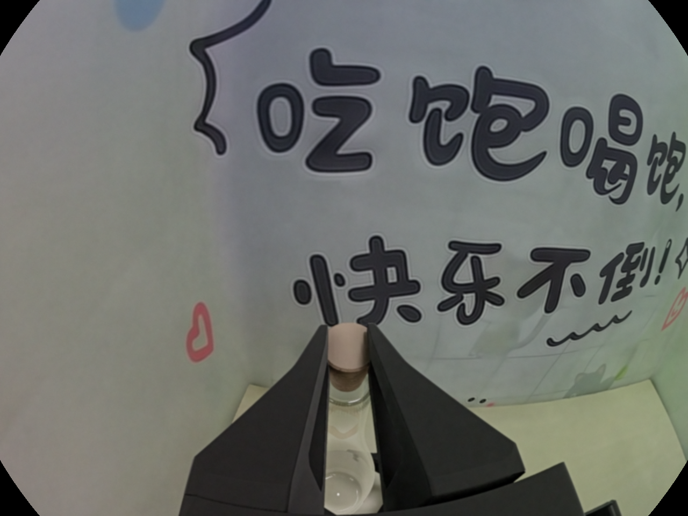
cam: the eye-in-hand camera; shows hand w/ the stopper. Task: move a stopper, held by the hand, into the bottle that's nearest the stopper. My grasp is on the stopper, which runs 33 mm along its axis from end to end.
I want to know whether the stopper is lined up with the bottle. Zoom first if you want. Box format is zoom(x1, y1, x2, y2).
zoom(280, 300, 420, 440)
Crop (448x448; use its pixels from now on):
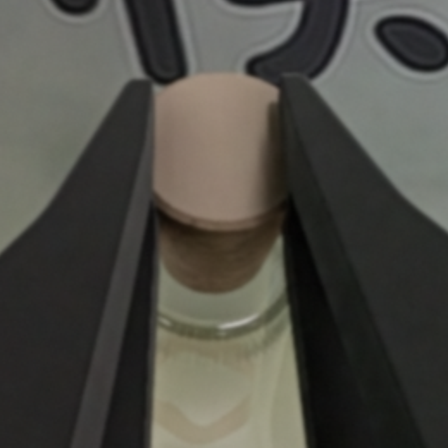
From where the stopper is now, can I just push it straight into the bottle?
Not yet. Swing the stopper's back end 12° away from the camera, pivoting on its leading end. Move the stopper 0.8 mm towards the camera. Then push it straight in.
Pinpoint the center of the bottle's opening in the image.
(210, 260)
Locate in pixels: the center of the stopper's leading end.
(212, 246)
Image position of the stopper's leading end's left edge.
(157, 242)
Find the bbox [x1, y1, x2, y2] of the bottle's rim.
[139, 206, 280, 320]
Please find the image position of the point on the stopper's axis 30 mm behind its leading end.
(221, 156)
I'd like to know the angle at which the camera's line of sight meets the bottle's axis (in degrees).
34°
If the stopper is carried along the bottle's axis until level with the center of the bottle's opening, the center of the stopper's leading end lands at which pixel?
(212, 256)
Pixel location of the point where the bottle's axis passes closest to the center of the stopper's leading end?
(211, 250)
